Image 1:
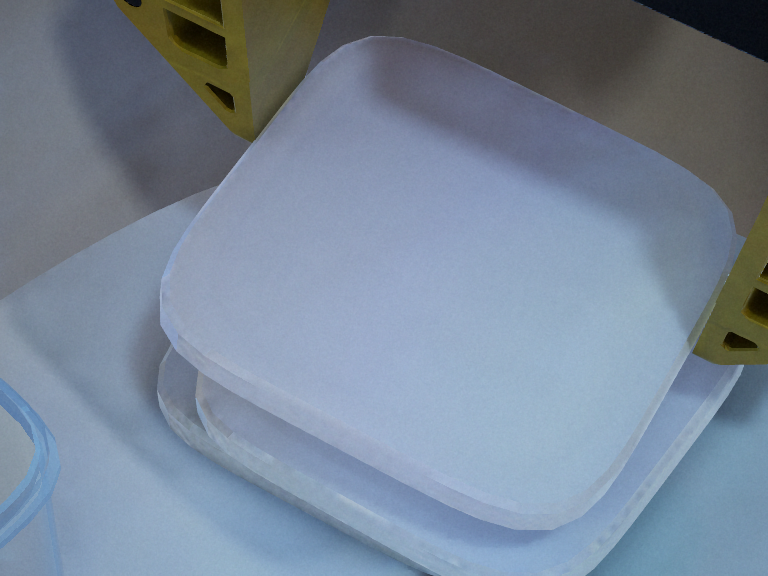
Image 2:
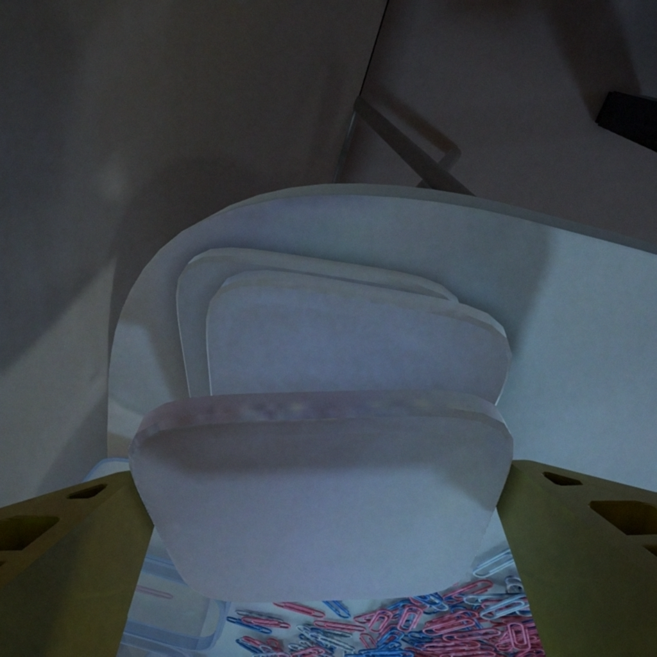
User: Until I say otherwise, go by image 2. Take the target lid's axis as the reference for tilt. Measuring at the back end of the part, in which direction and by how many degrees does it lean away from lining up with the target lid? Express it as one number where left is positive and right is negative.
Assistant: -10°

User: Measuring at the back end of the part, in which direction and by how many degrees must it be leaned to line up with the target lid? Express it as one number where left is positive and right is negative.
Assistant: +10°

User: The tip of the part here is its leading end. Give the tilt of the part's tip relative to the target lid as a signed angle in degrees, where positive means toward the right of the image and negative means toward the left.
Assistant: -10°

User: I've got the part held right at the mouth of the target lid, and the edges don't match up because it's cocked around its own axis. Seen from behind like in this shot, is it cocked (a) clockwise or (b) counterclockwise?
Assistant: b

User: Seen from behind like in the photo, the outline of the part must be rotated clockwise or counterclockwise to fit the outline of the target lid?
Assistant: clockwise

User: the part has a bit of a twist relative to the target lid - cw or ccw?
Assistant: ccw

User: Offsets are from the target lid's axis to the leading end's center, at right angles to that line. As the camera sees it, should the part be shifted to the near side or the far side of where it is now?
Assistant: the near side
